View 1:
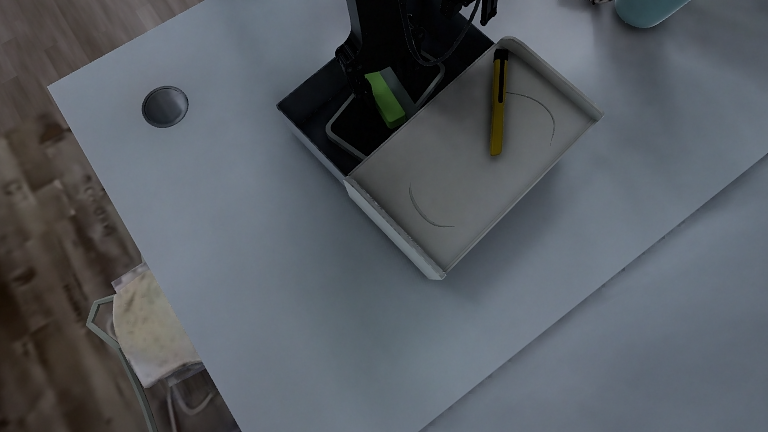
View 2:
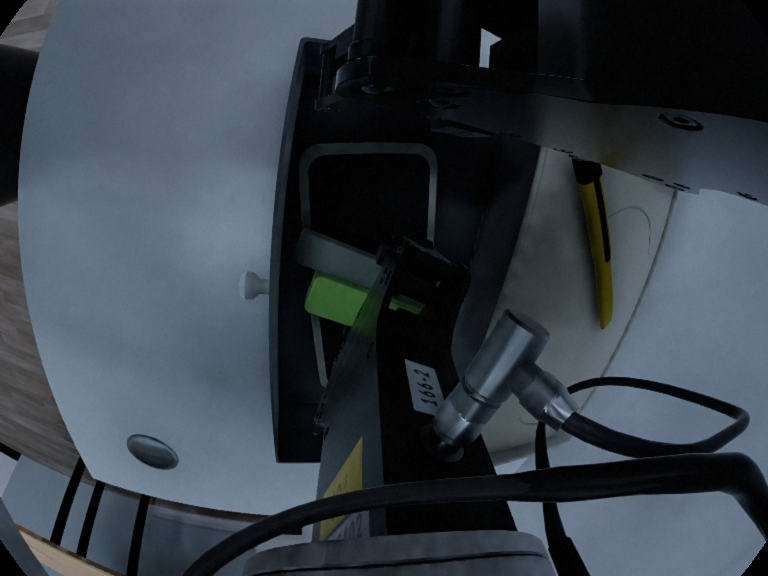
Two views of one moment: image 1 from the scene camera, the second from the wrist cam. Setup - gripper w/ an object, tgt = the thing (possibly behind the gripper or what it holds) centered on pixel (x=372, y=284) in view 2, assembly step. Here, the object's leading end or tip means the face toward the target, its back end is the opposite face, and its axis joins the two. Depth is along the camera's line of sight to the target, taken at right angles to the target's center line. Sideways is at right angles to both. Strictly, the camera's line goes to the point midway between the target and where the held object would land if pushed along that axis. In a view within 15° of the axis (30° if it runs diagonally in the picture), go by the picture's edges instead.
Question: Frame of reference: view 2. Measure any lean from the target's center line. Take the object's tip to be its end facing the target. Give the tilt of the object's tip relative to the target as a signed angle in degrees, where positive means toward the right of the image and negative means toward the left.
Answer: +4°

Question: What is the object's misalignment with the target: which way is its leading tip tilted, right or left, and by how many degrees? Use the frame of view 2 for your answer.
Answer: Right, 4 degrees

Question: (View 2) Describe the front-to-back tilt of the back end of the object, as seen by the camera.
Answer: Leaning toward the camera

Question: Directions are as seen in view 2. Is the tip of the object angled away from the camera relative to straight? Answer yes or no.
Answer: yes

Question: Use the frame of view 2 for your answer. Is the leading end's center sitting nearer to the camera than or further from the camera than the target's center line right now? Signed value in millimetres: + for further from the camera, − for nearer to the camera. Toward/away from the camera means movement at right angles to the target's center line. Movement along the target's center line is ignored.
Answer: 0.8

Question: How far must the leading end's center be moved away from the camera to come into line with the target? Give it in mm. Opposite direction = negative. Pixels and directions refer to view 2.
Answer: -0.8

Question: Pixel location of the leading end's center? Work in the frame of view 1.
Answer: (386, 95)

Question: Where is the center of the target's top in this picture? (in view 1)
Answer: (386, 97)

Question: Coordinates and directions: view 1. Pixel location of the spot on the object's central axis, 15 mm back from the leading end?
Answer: (386, 87)

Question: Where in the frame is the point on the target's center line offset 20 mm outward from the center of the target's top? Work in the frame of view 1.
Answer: (386, 88)

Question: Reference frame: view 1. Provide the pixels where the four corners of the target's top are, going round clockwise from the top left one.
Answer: (400, 35), (449, 66), (371, 166), (320, 130)

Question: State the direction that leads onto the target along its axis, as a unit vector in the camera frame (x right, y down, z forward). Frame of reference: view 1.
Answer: [-0.01, 0.19, 0.98]

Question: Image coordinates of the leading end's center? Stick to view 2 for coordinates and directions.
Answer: (376, 291)

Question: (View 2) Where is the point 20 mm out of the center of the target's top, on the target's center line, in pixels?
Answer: (380, 300)

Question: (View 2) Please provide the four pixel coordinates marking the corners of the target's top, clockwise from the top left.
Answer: (296, 144), (439, 143), (423, 377), (321, 393)

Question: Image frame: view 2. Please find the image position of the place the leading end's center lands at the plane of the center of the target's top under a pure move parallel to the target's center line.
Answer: (373, 285)

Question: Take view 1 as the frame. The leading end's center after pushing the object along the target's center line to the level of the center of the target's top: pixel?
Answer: (386, 98)

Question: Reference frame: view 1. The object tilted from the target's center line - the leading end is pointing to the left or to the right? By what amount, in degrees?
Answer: Right, 3°

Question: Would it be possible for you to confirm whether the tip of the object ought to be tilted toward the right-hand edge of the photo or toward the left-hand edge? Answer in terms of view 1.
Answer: It ought to be tilted toward the left-hand edge.
